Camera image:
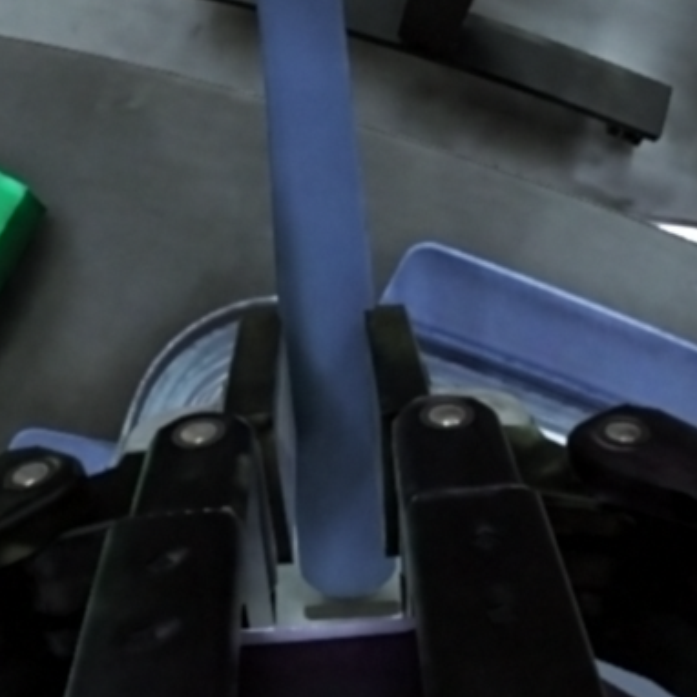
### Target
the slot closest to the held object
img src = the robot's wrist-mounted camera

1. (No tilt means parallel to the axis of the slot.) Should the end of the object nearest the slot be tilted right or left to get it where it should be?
left

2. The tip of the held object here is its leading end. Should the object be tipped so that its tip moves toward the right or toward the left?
Its tip should move toward the left.

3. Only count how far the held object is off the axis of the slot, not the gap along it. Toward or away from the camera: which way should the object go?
Toward the camera
